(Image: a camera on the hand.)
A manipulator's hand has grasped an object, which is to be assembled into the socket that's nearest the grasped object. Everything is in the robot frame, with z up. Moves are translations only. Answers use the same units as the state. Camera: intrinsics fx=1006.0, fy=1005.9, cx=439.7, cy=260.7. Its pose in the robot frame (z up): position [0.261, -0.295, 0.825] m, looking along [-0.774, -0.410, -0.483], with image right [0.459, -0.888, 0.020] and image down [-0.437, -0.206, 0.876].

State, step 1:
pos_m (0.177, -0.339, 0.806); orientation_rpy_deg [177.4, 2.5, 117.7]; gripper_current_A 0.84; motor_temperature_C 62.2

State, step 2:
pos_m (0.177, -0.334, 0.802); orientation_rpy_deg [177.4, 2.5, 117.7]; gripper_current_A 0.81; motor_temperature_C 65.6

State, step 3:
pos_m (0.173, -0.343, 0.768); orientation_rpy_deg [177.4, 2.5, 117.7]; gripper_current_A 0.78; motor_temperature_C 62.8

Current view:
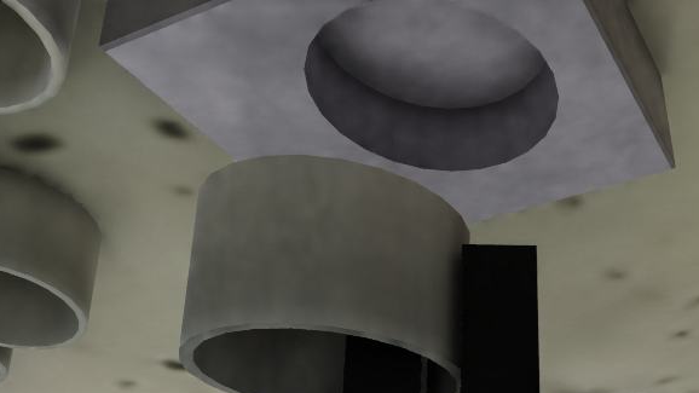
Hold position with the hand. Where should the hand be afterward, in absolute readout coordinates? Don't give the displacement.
(0.173, -0.343, 0.768)
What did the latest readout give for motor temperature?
62.8 C
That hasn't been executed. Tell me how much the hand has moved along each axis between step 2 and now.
(-0.004, -0.009, -0.034)
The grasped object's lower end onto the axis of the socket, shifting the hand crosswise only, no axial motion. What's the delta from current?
(0.004, -0.011, 0.000)
